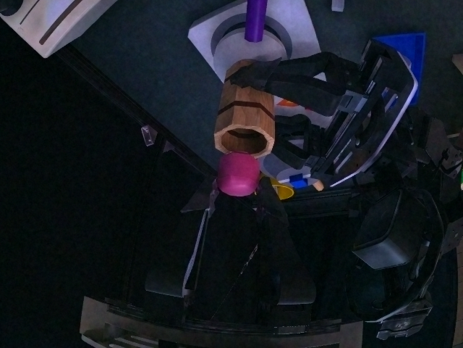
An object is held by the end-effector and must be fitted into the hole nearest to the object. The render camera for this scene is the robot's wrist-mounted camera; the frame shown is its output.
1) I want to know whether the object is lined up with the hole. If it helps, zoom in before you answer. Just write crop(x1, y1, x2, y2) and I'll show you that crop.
crop(180, 110, 290, 220)
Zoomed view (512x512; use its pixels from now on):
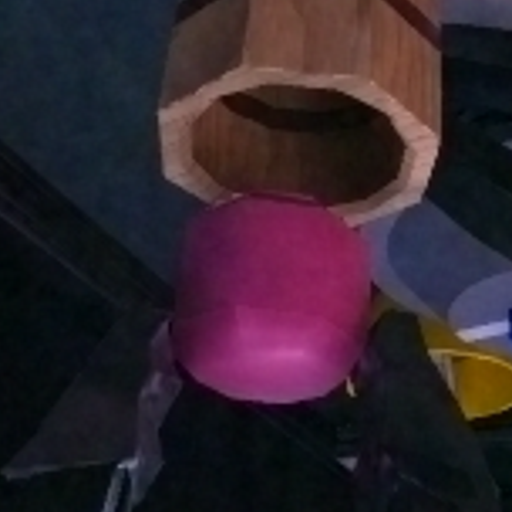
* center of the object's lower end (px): [277, 223]
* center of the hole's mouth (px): [295, 159]
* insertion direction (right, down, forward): [0.10, -0.89, 0.44]
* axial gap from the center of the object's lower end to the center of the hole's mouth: 10.3 mm
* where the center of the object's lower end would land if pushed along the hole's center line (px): [282, 166]
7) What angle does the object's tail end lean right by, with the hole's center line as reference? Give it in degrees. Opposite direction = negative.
0
